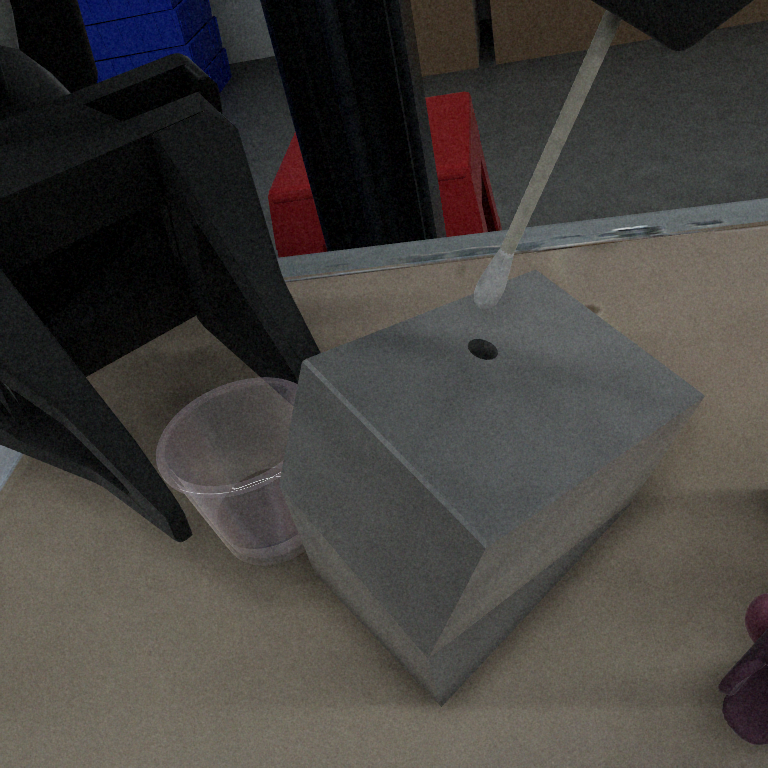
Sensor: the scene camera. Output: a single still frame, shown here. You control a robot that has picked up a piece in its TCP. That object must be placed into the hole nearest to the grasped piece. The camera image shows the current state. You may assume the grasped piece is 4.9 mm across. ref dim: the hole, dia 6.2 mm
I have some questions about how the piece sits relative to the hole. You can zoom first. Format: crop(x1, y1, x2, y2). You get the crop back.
crop(340, 130, 660, 450)
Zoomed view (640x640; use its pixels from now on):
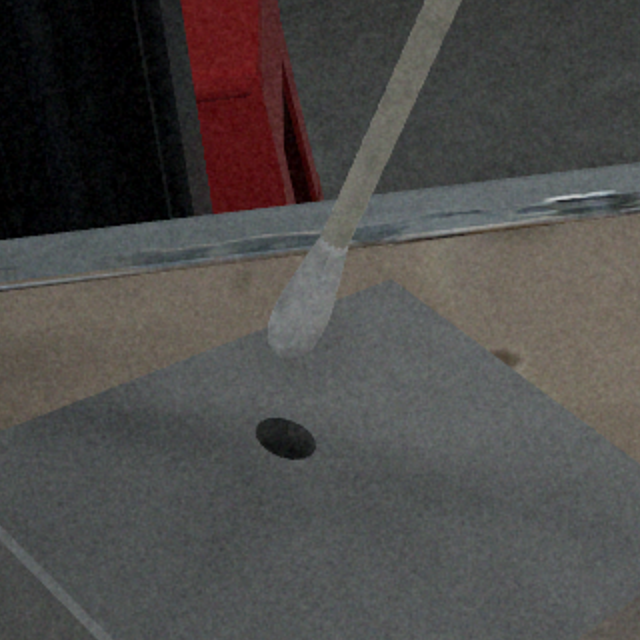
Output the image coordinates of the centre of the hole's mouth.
[285, 438]
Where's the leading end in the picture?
[282, 356]
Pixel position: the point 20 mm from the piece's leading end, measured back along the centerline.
[360, 182]
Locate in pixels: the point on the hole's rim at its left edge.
[255, 427]
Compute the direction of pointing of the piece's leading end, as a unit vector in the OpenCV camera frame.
[-0.23, 0.64, 0.73]
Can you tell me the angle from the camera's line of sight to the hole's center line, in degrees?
53.1
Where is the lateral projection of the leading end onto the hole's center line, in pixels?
[322, 346]
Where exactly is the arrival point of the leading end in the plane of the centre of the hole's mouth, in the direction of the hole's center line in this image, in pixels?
[247, 449]
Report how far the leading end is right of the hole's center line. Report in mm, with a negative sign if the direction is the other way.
-3.1
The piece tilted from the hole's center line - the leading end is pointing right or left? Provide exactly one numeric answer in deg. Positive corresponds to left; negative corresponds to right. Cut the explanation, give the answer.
2.9
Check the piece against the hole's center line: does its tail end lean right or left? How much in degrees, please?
2.9° right
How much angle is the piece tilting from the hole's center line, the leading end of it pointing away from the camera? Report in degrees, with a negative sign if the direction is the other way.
4.7
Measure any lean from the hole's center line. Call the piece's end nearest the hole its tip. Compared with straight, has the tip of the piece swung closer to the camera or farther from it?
farther
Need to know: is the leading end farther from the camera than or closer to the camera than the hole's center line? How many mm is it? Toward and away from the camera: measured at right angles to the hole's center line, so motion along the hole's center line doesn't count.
3.9 mm closer
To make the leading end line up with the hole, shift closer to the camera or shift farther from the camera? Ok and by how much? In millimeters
3.9 mm farther
